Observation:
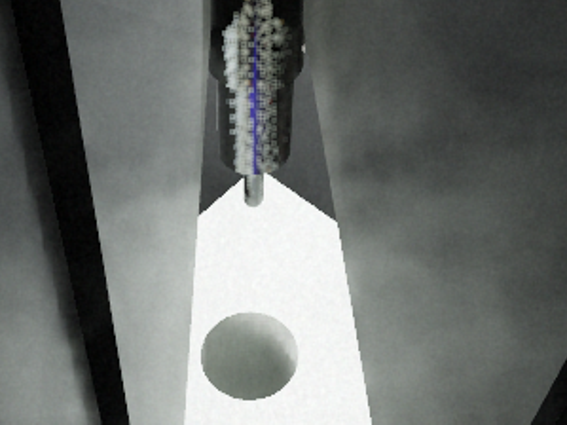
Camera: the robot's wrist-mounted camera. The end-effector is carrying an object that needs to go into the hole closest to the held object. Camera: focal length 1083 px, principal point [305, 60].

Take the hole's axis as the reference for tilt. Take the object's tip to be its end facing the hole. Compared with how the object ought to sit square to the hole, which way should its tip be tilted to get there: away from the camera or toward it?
Away from the camera
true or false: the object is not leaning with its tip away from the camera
true
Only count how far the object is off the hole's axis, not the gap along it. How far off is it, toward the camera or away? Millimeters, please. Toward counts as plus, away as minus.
-5.3 mm
